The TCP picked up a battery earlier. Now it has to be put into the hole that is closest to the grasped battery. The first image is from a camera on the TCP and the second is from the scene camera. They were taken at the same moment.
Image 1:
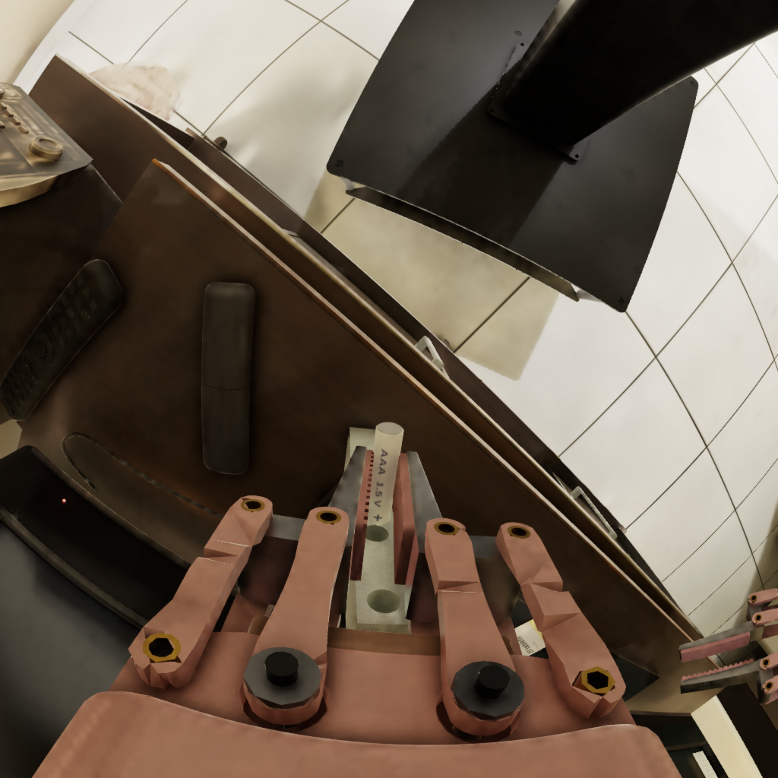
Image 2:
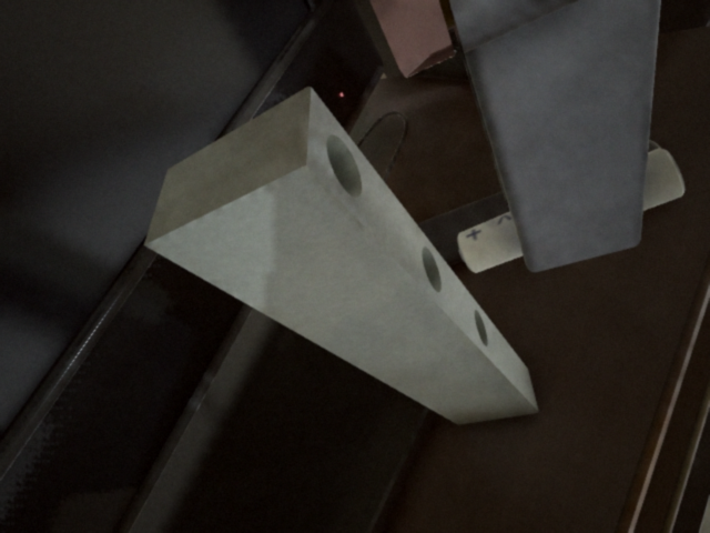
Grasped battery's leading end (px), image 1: [377, 519]
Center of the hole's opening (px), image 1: [375, 533]
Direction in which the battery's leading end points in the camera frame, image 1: [-0.12, 0.93, 0.35]
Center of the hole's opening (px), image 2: [431, 269]
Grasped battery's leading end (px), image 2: [462, 255]
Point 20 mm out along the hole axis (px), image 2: [512, 243]
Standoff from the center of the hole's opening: 8 mm
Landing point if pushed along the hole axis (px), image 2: [429, 265]
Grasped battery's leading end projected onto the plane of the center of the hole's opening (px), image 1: [374, 535]
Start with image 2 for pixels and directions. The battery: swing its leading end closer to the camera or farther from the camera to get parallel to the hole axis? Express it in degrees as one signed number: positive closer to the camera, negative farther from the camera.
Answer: 2
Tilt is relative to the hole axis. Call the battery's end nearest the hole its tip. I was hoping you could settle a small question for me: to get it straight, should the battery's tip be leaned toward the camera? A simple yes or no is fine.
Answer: Yes
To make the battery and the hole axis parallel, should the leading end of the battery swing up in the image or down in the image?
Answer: Up
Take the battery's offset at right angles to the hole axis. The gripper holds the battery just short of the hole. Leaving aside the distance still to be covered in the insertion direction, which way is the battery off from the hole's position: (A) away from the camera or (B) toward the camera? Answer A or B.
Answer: B
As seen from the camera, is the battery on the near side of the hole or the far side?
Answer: near
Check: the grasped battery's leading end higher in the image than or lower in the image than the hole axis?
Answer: Higher
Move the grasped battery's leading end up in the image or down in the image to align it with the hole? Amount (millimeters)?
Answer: Down, 1 mm
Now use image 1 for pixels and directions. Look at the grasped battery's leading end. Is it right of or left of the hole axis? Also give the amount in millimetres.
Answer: 0 mm
